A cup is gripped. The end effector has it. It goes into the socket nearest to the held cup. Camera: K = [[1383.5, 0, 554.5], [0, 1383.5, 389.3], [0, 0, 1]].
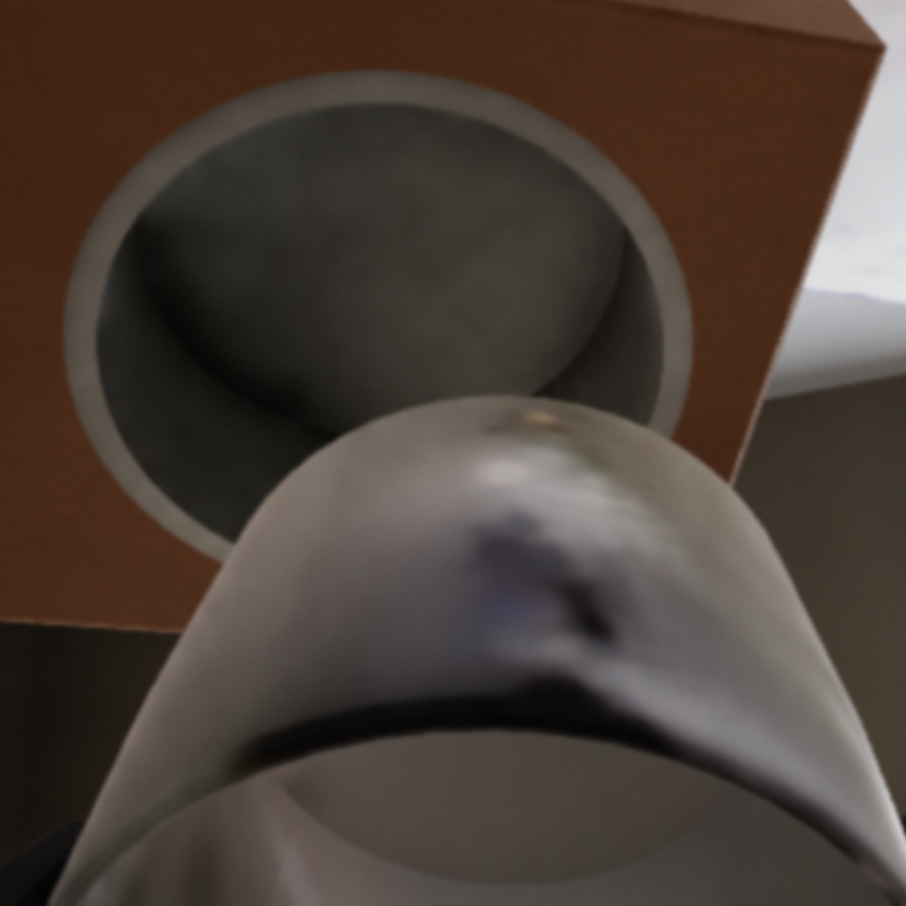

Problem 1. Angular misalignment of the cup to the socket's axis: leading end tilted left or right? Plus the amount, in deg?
5.4 deg right
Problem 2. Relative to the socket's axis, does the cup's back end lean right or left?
Left
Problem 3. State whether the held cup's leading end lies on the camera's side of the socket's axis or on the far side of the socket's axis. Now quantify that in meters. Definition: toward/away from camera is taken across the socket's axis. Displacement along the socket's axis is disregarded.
0.0088 m to the far side
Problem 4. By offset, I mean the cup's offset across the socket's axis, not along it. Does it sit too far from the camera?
Yes.
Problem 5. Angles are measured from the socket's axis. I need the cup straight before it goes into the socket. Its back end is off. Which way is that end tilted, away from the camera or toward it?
Toward the camera.
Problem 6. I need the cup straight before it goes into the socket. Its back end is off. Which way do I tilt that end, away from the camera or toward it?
Away from the camera.
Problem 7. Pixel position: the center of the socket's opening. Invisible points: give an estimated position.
[390, 368]
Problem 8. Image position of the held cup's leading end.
[510, 653]
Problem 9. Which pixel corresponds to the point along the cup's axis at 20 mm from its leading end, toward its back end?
[506, 786]
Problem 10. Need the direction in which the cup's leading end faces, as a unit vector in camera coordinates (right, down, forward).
[-0.02, -0.41, 0.91]
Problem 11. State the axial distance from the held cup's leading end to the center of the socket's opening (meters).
0.0399
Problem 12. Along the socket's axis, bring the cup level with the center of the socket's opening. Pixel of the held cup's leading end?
[482, 421]
